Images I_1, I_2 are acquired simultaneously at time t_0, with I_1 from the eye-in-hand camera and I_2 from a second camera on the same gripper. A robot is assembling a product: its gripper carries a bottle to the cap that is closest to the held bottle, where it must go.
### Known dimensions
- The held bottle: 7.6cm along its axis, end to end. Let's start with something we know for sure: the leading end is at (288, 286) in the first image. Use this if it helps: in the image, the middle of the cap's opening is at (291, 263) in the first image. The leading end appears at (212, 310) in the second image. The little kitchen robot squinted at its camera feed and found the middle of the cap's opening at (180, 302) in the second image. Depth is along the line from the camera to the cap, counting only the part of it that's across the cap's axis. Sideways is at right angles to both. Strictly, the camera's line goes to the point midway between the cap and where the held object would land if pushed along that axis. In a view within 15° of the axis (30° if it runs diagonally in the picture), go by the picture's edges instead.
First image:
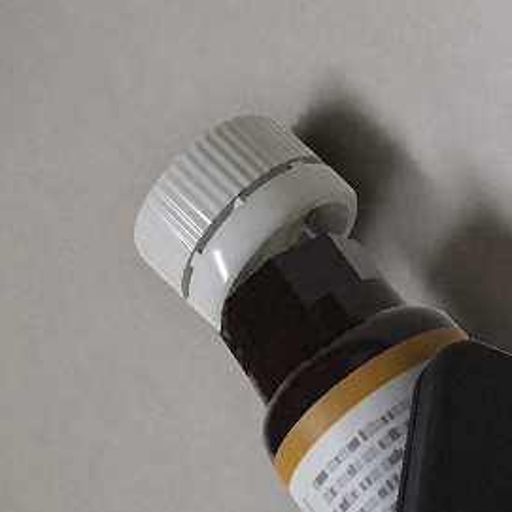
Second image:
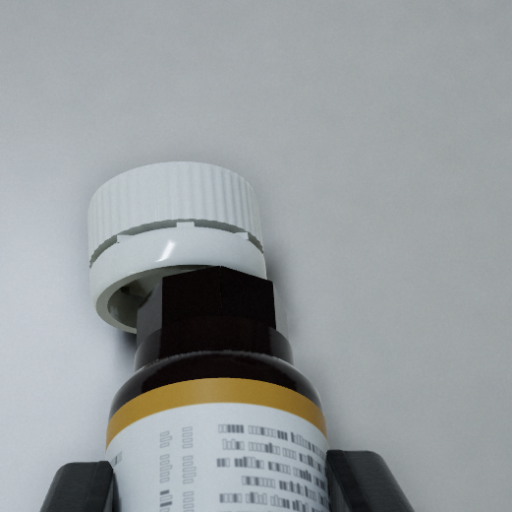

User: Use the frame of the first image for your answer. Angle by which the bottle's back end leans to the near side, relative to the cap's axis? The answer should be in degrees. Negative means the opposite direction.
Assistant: 5
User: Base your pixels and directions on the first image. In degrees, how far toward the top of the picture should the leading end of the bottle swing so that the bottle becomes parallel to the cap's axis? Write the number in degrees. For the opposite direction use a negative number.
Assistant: -10
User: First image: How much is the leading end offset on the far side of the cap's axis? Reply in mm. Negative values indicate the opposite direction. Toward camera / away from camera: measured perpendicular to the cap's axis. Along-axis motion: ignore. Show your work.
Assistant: The first image: leading end at (288, 286), cap at (291, 263)
The second image: leading end at (212, 310), cap at (180, 302)
Let g be the gap along the axis, d the offset away from the first image's camera, and s the offset downward in the first image
s ≈ 2.1 mm
In the first image it looks 1.6 mm out along the axis: 0.94 g + 0.35 d = 1.6
In the second image it looks 3.8 mm across the axis (right is positive): -0.72 d - 0.7 s = 3.8
Solving: g = 4.4 mm, d = -7.3 mm
So: -7.3
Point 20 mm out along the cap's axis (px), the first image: (413, 377)
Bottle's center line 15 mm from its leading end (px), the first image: (365, 392)
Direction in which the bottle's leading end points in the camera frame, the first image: [-0.59, -0.72, 0.36]
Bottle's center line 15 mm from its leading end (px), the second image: (216, 422)
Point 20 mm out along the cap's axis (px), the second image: (192, 456)
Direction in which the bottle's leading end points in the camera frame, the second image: [-0.04, -0.77, 0.63]
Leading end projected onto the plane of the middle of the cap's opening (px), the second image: (209, 277)
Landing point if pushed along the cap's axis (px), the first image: (261, 261)
